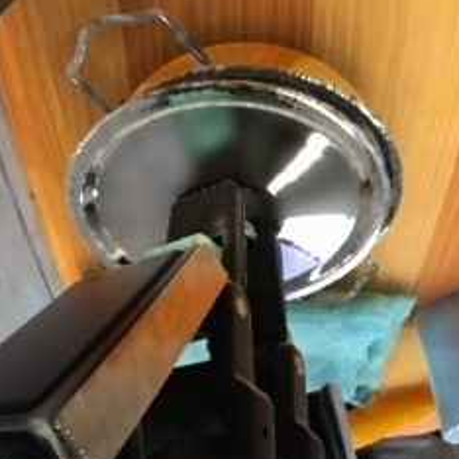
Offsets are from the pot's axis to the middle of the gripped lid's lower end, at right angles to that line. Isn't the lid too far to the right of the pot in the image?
No

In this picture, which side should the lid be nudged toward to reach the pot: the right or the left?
It should be nudged toward the right.

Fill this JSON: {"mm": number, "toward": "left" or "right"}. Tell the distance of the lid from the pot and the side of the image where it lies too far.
{"mm": 5.2, "toward": "left"}
